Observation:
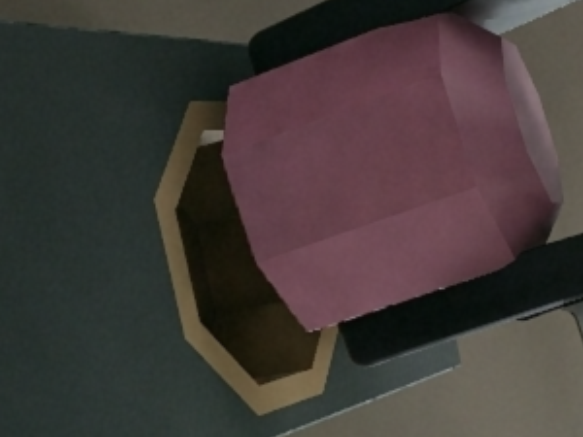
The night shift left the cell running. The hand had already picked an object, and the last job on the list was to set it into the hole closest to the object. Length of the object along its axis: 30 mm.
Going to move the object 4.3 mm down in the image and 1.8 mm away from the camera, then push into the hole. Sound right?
Not yet. Swing the object's back end 6° down in the image and 11° toward the camera, pivoting on its leading end. Then make that move, and push it straight in.
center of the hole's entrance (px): (260, 254)
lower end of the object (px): (285, 210)
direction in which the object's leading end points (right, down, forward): [-0.92, 0.27, 0.30]
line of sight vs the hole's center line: 58°
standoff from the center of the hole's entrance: 5.9 mm
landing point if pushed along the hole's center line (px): (243, 220)
